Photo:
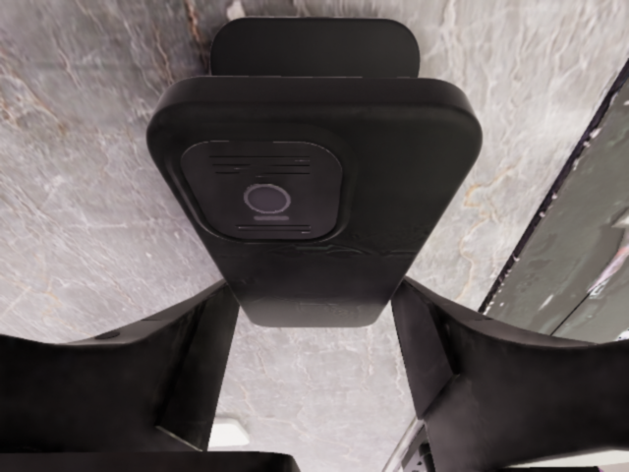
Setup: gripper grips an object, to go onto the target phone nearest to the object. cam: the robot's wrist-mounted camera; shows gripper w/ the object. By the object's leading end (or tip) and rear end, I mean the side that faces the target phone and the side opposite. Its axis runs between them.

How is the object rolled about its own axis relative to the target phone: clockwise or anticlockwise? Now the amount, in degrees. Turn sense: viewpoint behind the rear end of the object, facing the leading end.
0 degrees

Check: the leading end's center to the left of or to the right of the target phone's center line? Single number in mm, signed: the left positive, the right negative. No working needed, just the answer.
0

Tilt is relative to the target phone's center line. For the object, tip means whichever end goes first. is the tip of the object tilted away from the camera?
no

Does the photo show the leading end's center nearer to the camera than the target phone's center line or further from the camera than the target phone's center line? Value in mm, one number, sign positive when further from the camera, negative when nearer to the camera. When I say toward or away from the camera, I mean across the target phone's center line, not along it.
3

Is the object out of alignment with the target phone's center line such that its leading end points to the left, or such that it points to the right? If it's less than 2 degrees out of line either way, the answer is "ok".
ok

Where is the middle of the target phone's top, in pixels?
(314,213)

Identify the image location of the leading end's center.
(313,251)

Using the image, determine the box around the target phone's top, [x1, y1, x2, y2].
[203, 22, 426, 310]

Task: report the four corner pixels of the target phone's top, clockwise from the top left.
(203,22), (426,24), (370,310), (255,309)

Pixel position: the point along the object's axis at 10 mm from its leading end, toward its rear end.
(313,273)

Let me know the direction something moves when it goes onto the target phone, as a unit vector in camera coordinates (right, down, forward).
[0.00, -0.62, 0.78]

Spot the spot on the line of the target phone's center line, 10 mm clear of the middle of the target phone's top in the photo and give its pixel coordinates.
(313,225)

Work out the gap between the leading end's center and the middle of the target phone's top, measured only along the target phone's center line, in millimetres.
25

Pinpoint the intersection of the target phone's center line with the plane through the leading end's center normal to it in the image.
(313,246)

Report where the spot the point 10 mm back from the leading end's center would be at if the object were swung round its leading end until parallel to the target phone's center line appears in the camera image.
(313,268)
